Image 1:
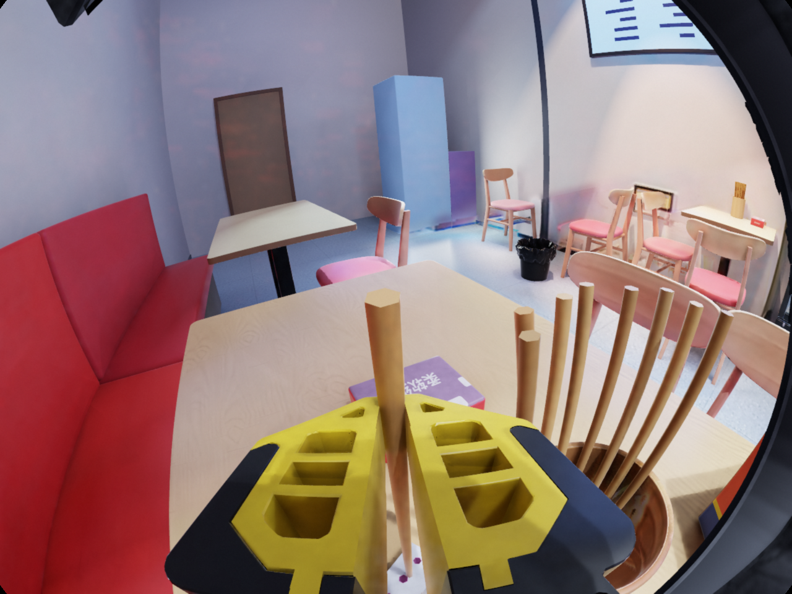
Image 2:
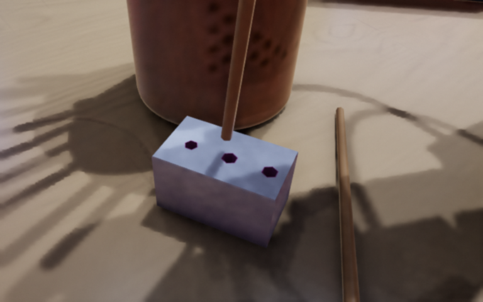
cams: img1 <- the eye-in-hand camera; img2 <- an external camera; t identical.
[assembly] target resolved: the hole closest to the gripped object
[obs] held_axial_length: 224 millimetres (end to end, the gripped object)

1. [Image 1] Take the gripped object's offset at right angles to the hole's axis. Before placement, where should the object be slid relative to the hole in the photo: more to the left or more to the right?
It should be slid more to the left.
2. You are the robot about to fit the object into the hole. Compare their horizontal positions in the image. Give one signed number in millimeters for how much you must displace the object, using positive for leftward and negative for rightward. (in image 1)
+5 mm
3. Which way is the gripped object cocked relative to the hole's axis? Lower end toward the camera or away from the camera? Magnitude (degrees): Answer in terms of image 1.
Away, 5 deg
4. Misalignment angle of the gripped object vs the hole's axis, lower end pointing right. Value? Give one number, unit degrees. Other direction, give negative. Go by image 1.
-1
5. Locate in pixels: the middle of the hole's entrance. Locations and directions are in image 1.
(403, 578)
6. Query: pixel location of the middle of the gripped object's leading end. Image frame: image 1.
(409, 574)
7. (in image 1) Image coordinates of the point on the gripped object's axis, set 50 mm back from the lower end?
(407, 557)
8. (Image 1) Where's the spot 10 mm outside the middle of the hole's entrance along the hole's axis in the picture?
(402, 575)
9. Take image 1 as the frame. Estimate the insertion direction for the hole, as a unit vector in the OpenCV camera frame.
[0.08, 0.90, 0.43]
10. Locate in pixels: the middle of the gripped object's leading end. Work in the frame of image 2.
(226, 137)
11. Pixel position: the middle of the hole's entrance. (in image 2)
(229, 158)
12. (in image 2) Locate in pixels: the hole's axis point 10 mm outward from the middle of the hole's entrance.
(230, 140)
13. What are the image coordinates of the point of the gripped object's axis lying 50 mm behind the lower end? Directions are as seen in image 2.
(243, 23)
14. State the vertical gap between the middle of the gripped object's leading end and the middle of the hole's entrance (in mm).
8 mm
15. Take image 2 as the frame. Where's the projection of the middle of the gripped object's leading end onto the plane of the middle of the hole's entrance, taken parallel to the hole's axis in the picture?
(225, 150)
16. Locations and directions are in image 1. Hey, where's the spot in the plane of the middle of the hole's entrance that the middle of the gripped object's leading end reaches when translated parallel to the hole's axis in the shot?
(410, 577)
